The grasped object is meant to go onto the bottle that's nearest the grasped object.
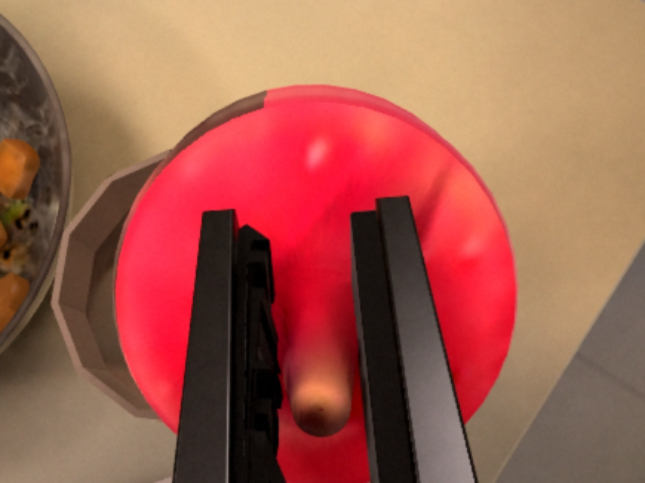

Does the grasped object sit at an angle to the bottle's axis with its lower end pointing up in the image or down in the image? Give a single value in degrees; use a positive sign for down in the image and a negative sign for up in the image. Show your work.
Lower end at [311, 267]
50 mm back along its center line: [313, 367]
If it were straight, that would be at [310, 176]
The difference has a component of 184.2 px down in the image
At about 9.58 px/mm, that's 184.2 / 9.58 = 19.2 mm
Its back end leans asin(19.2 / 50) = 23° that way, so its lower end points up in the image
So: -23
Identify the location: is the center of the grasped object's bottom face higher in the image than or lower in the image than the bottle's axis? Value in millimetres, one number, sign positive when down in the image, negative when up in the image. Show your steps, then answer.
Lower end at [311, 267], bottle at [191, 280]
Gap along the axis ≈ 16.2 mm
Pushed straight on, it lands at [311, 283]
Its miss has a component of 4.1 px down in the image
Scale that way ≈ 5.12 px/mm
Offset = 4.1 / 5.12 = 0.8 mm
So: 0.8
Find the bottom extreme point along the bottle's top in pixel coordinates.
[187, 425]
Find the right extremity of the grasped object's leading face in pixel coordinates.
[492, 266]
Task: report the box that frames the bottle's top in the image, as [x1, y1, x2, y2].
[52, 148, 331, 425]
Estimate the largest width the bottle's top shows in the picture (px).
281
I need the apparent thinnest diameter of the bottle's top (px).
270
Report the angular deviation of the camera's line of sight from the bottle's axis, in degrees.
14
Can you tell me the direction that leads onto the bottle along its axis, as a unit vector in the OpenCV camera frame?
[0.04, 0.22, 0.97]
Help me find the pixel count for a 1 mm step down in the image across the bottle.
5.1
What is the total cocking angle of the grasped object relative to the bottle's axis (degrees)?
23
